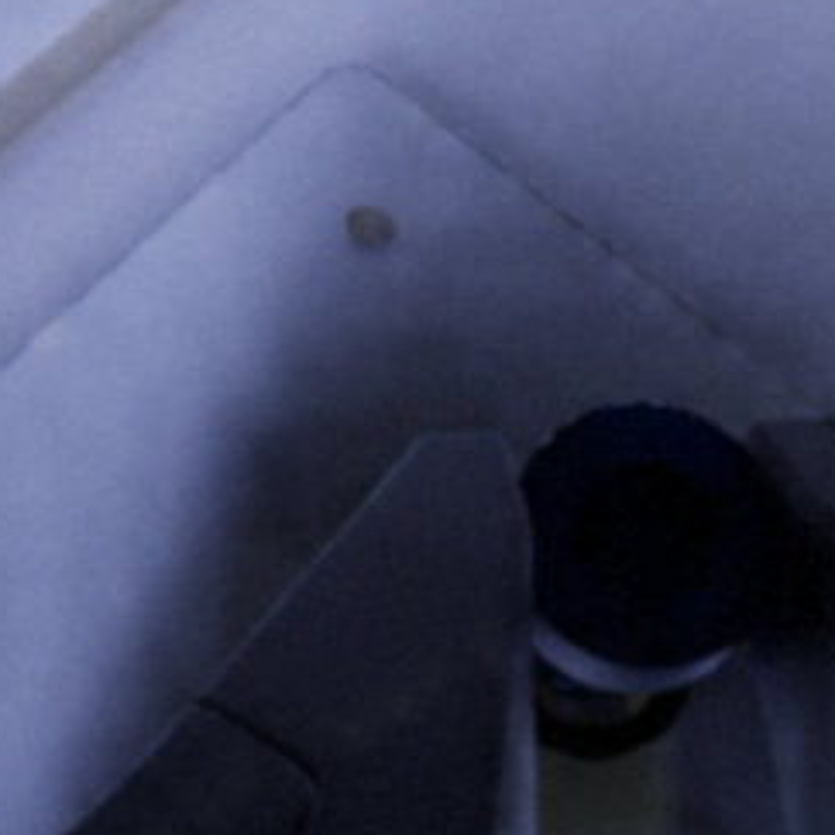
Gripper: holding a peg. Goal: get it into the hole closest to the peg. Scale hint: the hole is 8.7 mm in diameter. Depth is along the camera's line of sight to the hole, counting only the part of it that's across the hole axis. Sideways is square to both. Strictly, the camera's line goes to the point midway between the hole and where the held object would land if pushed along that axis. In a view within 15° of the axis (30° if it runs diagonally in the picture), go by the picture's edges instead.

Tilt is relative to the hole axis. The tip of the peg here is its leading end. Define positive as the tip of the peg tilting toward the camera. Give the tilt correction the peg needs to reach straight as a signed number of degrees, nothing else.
14
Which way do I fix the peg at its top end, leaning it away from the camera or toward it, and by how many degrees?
Away from the camera, 14°
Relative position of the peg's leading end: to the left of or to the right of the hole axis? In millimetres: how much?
Left, 0.4 mm
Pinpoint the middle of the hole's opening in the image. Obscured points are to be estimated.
(588, 654)
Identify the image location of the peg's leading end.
(589, 636)
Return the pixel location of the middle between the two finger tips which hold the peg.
(597, 530)
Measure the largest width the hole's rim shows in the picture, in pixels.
151 px
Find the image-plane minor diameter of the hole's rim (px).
136 px
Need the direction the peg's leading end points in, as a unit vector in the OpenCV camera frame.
[0.04, 0.34, 0.94]
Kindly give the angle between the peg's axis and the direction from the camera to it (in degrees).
10°
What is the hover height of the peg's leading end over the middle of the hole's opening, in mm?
2.6 mm
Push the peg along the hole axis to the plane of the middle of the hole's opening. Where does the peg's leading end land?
(581, 651)
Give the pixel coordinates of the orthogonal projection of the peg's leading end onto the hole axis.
(596, 638)
